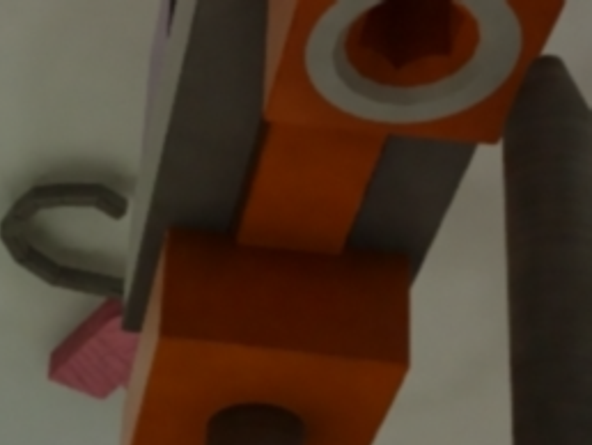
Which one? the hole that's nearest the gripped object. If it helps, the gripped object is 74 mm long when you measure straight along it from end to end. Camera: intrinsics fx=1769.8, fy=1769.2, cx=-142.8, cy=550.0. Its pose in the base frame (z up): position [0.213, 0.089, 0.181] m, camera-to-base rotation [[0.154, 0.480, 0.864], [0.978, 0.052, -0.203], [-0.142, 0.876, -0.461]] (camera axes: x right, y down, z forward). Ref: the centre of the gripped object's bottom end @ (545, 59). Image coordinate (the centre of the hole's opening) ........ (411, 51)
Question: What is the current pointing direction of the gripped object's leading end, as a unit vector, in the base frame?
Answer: [-0.25, -0.04, -0.97]
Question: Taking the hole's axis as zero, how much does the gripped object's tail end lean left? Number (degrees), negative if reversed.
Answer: 0
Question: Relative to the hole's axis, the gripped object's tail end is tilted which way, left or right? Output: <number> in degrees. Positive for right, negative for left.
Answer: 0
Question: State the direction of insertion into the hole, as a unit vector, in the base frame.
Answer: [0.00, 0.00, -1.00]
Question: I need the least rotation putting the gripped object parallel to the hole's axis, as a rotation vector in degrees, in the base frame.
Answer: [3, -15, 0]
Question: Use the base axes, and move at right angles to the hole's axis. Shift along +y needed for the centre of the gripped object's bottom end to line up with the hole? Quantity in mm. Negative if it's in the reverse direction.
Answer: -8.7
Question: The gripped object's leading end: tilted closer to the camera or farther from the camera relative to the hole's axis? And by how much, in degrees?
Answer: closer, 15 degrees
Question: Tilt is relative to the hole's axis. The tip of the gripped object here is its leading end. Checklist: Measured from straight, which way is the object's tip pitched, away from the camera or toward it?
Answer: The tip is pitched 15° toward the camera.
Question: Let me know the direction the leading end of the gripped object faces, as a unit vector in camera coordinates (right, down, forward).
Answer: [0.05, -0.97, 0.23]
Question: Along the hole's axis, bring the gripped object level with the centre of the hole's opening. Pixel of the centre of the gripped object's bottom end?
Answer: (543, 28)
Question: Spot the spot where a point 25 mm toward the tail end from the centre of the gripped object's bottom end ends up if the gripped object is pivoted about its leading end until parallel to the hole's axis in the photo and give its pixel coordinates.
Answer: (559, 354)
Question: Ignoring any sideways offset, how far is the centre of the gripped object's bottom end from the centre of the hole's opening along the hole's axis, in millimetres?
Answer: 2.9 mm
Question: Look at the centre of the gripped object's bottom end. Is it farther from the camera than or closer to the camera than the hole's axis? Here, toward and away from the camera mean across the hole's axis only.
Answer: closer
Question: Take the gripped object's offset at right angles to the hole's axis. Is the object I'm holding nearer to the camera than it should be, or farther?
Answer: It's nearer than it should be.
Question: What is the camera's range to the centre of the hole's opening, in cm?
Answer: 14.0 cm
